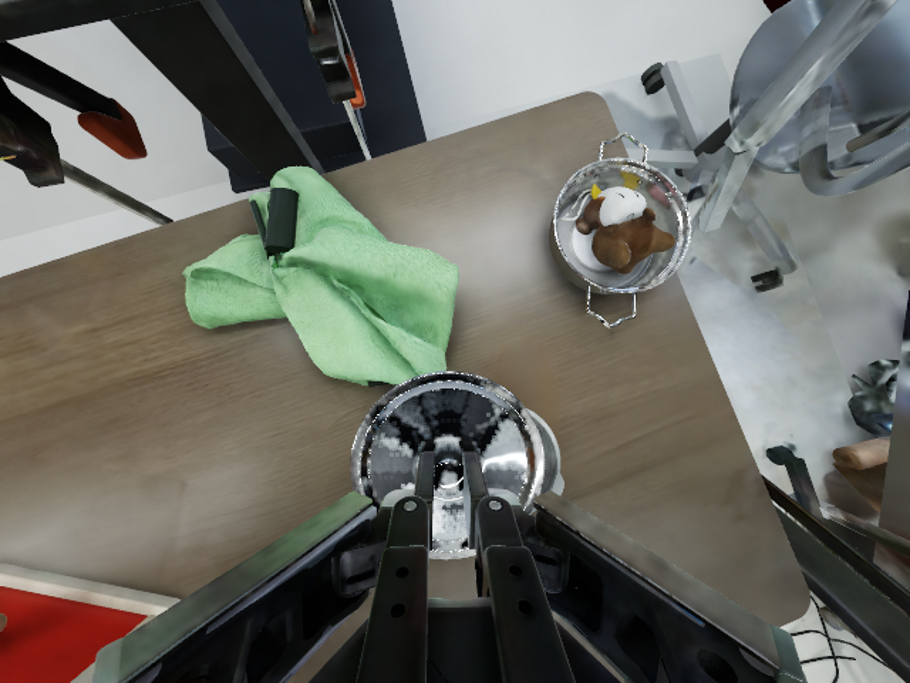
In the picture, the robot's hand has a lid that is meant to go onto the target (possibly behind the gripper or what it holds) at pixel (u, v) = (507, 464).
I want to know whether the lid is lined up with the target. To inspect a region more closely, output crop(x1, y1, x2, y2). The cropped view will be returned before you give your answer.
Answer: crop(220, 293, 610, 683)
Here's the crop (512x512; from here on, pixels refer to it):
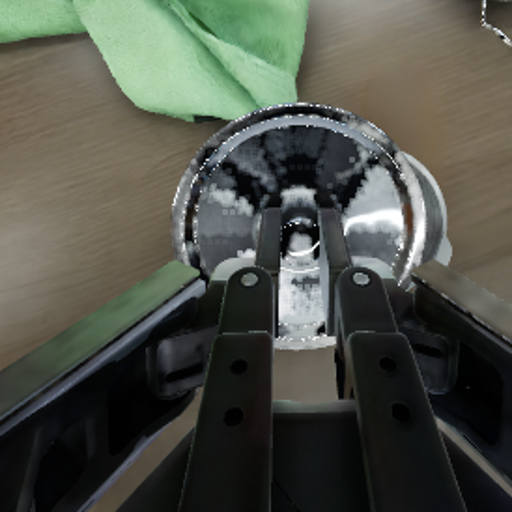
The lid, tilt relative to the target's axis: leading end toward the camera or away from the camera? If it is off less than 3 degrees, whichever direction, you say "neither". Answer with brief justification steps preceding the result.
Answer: If it were straight, the lid would be seen about 18° from end-on
It's seen about 27° from end-on
Its back end leans 27 - 18 = 9° away from the camera, so its leading end points toward the camera
Answer: Toward
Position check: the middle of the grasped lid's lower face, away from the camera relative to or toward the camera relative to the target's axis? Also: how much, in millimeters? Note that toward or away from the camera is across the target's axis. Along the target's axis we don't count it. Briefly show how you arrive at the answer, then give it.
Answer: Leading end at (299, 226), target at (377, 224)
Gap along the axis ≈ 19.4 mm
Pushed straight on, it lands at (299, 211)
Its miss has a component of 38.7 px toward the camera
Scale that way ≈ 2.33 px/mm
Offset = 38.7 / 2.33 = 16.6 mm
Answer: 16.6 mm toward
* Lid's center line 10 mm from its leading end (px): (300, 240)
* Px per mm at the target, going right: 2.3
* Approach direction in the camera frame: [-0.03, 0.08, 1.00]
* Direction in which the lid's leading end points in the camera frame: [-0.04, -0.08, 1.00]
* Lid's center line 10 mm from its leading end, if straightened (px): (300, 236)
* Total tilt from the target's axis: 9 degrees
